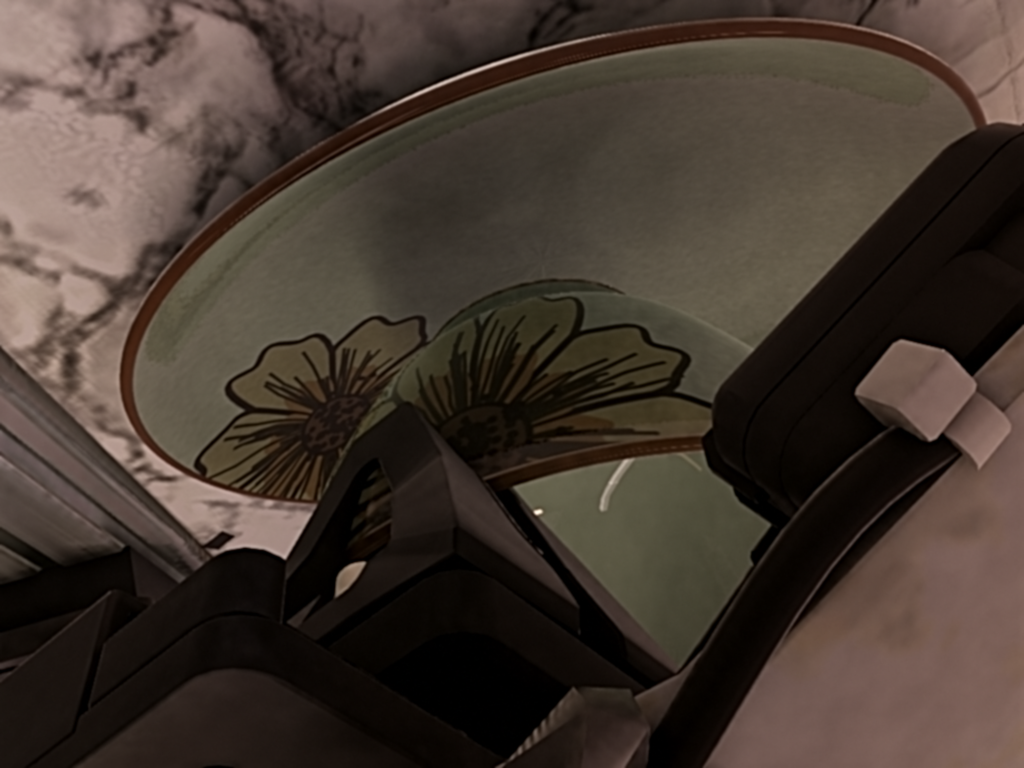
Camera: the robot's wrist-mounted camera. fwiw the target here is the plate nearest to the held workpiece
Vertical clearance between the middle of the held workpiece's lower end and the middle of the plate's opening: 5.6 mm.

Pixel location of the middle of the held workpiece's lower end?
(536, 350)

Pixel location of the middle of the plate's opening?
(568, 336)

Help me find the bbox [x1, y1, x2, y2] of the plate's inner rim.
[133, 41, 978, 503]

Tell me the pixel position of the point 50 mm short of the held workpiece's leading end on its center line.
(584, 547)

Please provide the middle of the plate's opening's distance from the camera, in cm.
26.8 cm

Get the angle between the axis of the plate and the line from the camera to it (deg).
66 degrees

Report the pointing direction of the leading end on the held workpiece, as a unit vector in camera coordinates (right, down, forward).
[-0.18, -0.80, 0.57]

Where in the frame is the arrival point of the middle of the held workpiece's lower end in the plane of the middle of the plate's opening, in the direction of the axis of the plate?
(529, 329)

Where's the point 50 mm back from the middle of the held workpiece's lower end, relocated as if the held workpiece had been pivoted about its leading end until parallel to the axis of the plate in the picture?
(603, 560)

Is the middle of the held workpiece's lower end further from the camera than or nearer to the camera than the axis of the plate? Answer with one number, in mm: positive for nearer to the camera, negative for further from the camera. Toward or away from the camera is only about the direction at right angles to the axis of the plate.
10.5

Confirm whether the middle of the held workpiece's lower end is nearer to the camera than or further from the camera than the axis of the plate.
Nearer

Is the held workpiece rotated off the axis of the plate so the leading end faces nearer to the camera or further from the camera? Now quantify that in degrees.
Further, 12 degrees

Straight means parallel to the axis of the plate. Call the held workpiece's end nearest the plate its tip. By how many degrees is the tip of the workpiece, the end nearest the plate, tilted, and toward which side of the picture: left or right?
3° to the right
